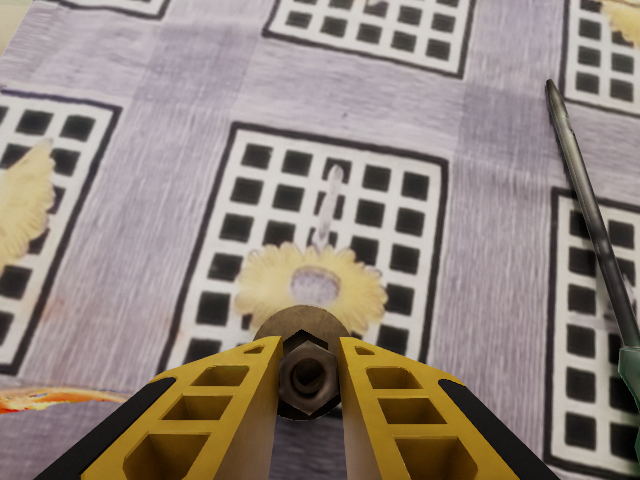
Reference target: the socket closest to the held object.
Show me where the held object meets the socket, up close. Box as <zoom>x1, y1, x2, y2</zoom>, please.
<zoom>230, 320, 380, 470</zoom>
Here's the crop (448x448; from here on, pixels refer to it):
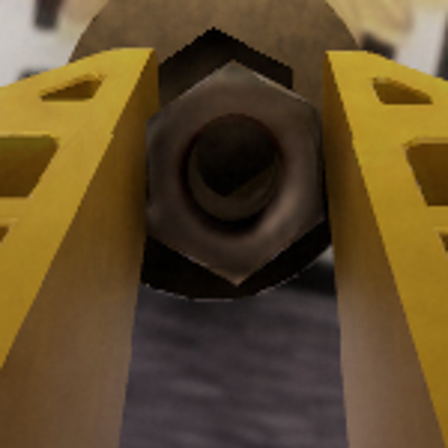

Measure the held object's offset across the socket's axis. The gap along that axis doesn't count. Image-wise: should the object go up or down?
Up

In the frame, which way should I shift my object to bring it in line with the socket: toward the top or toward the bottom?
top

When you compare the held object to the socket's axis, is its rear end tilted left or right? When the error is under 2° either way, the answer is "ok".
ok

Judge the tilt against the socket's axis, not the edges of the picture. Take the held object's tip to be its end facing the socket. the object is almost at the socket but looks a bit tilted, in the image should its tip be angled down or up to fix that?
its tip should be angled up.

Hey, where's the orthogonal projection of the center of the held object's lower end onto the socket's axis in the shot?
(214, 126)

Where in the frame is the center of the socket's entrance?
(215, 122)

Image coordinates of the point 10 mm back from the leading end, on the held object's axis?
(233, 166)

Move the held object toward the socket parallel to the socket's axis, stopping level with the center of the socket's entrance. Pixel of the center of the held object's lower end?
(235, 148)

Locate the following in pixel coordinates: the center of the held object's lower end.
(235, 153)

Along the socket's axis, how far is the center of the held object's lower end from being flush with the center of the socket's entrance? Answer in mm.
Unclear when looking along the axis: roughly 0 to 9 mm. A look from the side would settle it.

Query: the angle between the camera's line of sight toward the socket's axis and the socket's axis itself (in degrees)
12.4°

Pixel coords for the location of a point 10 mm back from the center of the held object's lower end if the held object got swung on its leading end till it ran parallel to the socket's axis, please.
(233, 179)
